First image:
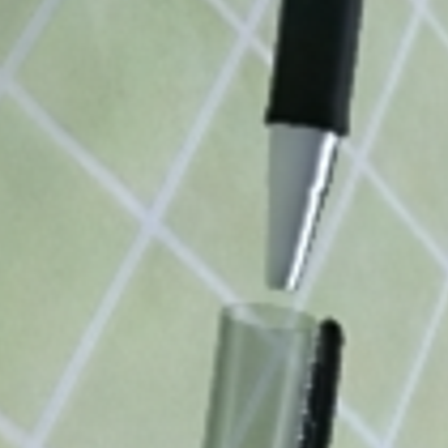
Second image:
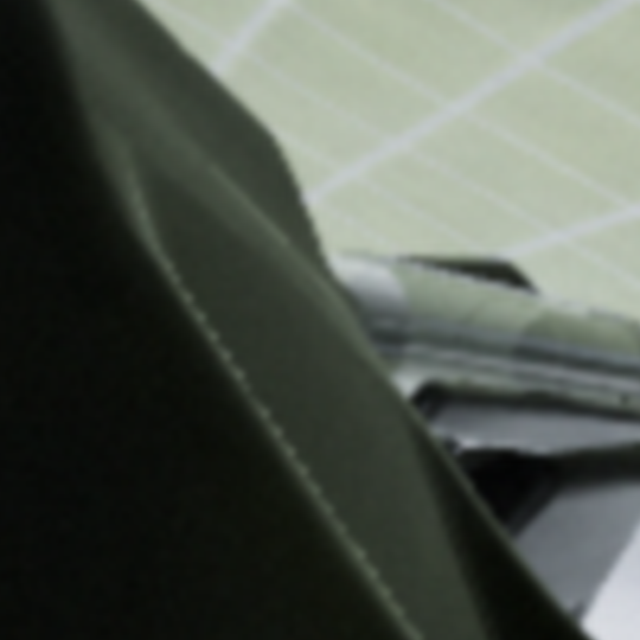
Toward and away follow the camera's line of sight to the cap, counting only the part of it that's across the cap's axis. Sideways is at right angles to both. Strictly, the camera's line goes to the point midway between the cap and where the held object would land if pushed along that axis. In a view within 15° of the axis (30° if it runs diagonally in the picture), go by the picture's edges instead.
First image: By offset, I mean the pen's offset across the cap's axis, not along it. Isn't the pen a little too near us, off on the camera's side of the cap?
No

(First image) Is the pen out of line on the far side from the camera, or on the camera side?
On the far side from the camera, 1.5 mm.

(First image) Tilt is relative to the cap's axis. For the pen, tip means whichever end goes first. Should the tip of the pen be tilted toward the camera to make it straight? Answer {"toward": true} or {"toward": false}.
{"toward": false}

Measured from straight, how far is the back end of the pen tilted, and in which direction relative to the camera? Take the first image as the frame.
10.6°, away from the camera

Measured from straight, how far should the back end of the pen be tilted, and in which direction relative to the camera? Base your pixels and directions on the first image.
10.6°, toward the camera

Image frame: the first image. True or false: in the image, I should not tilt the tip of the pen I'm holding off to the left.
True

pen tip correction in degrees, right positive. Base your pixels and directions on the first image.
2.2

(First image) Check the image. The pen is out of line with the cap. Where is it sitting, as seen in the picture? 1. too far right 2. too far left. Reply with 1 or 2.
1

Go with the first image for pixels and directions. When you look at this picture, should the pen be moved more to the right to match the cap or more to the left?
left
